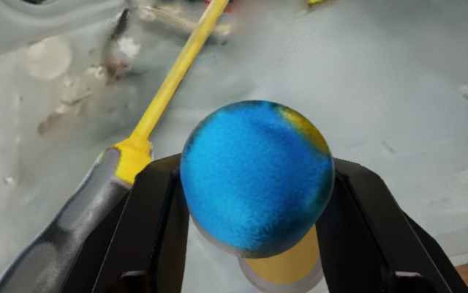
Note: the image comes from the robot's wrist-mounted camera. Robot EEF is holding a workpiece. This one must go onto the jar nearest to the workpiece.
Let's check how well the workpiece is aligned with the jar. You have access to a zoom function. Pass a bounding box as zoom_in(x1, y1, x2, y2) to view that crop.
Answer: zoom_in(130, 43, 380, 293)
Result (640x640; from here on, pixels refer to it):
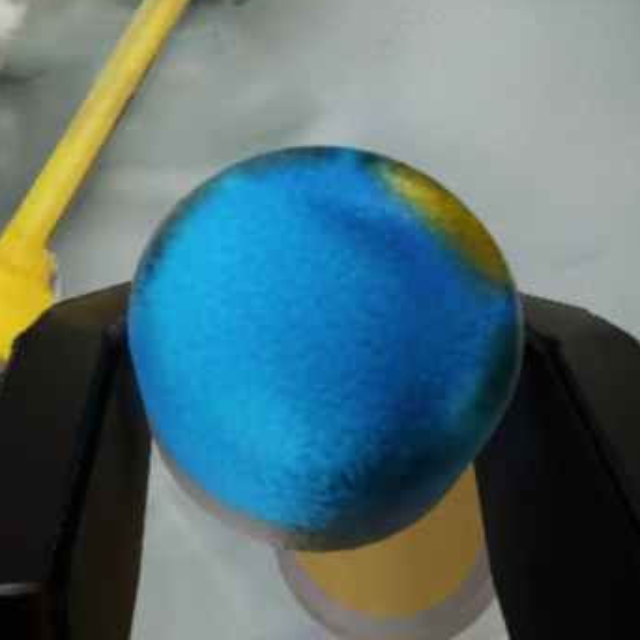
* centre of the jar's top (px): x=384, y=510
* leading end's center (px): x=312, y=382
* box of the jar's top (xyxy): [269, 394, 504, 635]
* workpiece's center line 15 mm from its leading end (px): x=324, y=318
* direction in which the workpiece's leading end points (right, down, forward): [-0.02, 0.48, 0.88]
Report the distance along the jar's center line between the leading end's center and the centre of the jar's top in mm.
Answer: Unclear when looking along the axis: about 16 to 28 mm. A look from the side would settle it.
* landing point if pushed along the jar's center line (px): x=332, y=420
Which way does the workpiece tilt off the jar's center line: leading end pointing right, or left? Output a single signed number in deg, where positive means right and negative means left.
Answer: -11
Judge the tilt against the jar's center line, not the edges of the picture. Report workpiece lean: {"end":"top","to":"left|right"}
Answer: {"end":"top","to":"right"}
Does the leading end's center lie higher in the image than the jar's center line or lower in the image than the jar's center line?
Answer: higher
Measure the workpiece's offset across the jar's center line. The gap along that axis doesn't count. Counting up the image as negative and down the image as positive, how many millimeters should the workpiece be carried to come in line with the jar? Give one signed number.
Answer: +10.5 mm
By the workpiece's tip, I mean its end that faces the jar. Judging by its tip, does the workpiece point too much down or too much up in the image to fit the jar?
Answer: down
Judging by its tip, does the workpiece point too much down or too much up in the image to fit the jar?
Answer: down
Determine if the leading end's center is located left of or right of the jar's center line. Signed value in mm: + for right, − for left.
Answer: -5.7
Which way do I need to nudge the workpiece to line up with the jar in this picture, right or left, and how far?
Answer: Right, 5.7 mm
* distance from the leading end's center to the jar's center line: 11.9 mm
